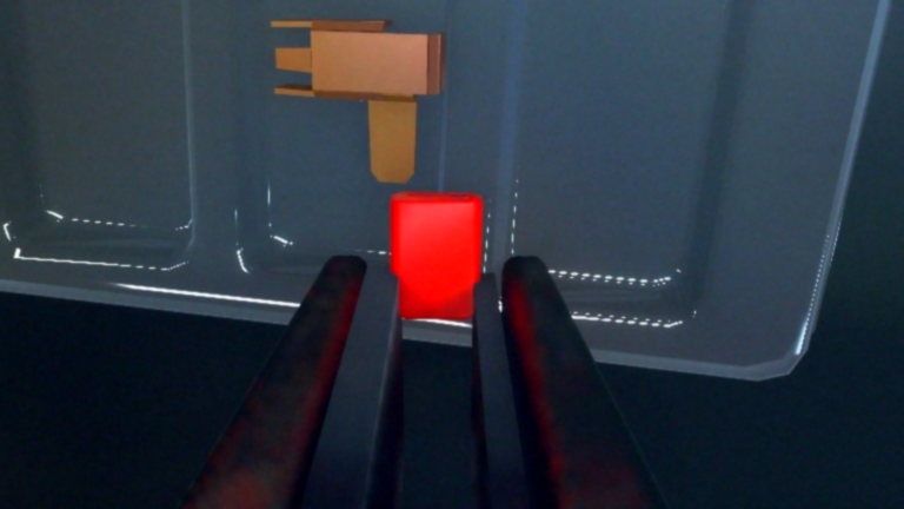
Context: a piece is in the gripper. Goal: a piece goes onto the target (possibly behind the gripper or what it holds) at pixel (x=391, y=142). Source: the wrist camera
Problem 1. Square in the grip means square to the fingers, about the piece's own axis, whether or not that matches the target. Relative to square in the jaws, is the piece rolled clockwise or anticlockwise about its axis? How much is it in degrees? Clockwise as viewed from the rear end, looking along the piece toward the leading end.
1 degree clockwise

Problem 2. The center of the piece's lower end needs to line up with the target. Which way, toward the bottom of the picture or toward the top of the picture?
up

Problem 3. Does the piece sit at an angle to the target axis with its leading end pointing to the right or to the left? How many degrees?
8 degrees left

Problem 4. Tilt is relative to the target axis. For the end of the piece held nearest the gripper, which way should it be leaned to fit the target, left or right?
left
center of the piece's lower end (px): (436, 248)
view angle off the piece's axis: 17 degrees
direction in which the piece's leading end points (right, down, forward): [0.00, -0.30, 0.95]
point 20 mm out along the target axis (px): (334, 197)
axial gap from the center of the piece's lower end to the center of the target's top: 4 mm
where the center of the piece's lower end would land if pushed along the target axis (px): (442, 235)
